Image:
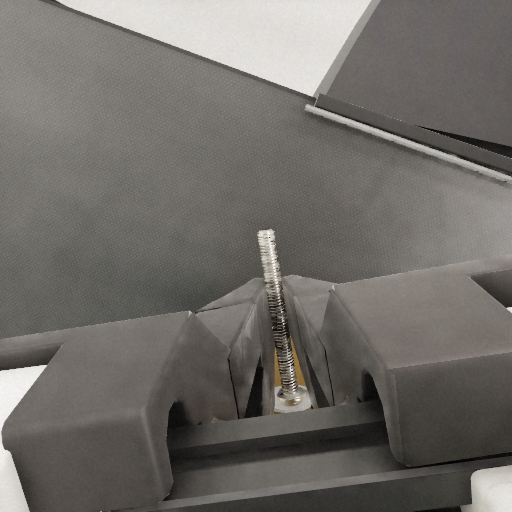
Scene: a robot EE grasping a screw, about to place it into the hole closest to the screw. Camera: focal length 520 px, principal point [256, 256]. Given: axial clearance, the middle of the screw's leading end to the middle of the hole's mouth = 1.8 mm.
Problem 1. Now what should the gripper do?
Tilt the screw's tail end 4 degrees right and 5 degrees toward the camera, pivoting on its leading end. Move the screw 6 mm away from the camera. Then push it straight in.

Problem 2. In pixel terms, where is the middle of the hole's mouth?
[289, 398]

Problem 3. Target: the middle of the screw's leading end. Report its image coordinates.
[292, 402]

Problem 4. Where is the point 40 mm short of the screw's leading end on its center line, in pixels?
[267, 240]

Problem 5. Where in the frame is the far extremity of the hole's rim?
[288, 386]

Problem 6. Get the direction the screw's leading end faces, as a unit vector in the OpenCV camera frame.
[0.16, 0.98, 0.15]

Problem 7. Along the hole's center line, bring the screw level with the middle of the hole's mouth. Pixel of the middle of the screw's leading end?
[292, 409]

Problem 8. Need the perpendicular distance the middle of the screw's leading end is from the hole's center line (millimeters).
6 mm
